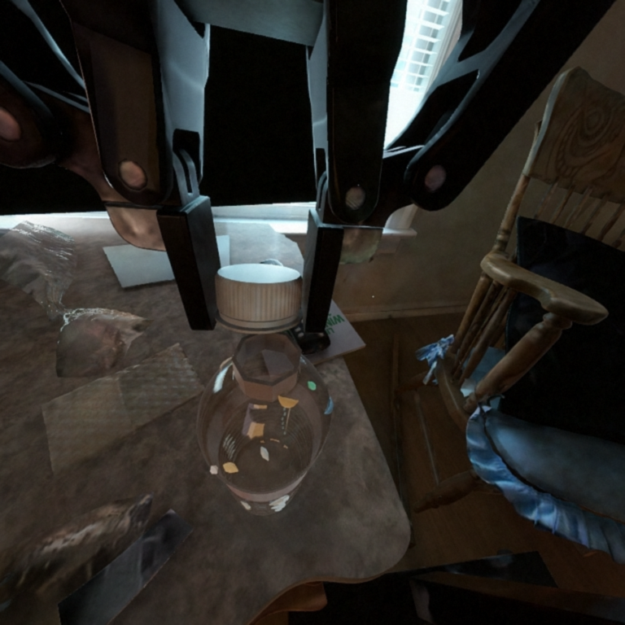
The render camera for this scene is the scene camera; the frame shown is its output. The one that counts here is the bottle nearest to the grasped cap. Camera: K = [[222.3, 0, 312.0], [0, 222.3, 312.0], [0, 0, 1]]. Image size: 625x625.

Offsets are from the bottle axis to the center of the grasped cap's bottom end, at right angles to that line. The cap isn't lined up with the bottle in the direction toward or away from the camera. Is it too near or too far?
Too far

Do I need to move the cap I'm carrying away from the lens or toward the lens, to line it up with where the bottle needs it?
I need to move it toward the lens.

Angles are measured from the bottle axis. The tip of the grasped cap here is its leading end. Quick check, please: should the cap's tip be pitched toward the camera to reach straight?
No

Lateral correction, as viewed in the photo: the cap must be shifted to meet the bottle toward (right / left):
Right
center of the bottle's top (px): (268, 354)
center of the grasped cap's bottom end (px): (260, 314)
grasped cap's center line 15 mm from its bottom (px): (260, 273)
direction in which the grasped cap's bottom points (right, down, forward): [-0.09, 0.92, 0.39]
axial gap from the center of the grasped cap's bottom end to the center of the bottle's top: 8.2 mm
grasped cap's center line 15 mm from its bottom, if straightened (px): (259, 281)
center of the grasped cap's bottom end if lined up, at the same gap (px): (268, 339)
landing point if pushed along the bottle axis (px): (261, 329)
